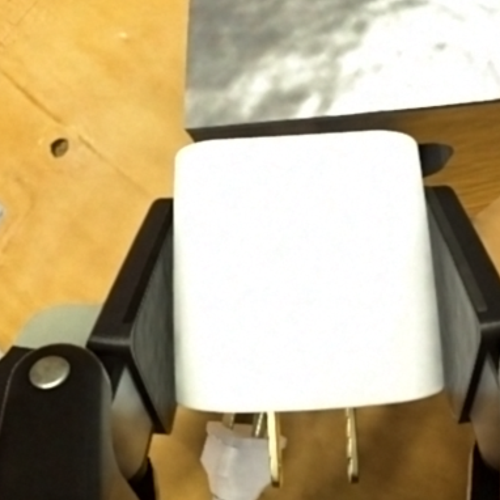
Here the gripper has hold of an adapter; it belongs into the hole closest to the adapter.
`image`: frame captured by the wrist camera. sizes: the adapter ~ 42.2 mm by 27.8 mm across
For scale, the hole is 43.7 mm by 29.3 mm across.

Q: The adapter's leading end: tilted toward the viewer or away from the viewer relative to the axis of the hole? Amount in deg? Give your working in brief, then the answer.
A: If it were straight, the adapter would be seen about 72° from end-on
It's seen about 71° from end-on
Its rear end leans 72 - 71 = 1° toward the viewer, so its leading end points away from the viewer
Answer: away, 1°
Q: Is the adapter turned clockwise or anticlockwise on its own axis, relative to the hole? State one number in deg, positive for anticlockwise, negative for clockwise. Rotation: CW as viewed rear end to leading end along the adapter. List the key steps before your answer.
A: Across its leading end, its midline runs from (184,168) to (410,155)
Matched to the hole, that would run from (185,170) to (411,153)
So it's rolled about 3° clockwise
Answer: -3
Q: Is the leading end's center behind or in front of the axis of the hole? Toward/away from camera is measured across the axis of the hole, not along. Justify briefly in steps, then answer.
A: Leading end at (297,163), hole at (356,171)
Gap along the axis ≈ 4.1 mm
Pushed straight in, it lands at (295,142)
Its miss has a component of 34.2 px toward the viewer
Scale that way ≈ 1.51 px/mm
Offset = 34.2 / 1.51 = 22.6 mm
Answer: in front
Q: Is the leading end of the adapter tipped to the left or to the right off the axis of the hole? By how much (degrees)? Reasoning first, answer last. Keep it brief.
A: Leading end at (297,163)
50 mm back along its center line: (313,442)
If it were straight, that would be at (319,441)
The difference has a component of 5.8 px to the left
At about 6.02 px/mm, that's 5.8 / 6.02 = 1.0 mm
Its rear end leans asin(1.0 / 50) = 1° that way, so its leading end points to the right
Answer: right, 1°
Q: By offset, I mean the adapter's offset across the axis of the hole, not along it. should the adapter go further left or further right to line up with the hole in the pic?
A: further right
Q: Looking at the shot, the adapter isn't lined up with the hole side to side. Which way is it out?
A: Left
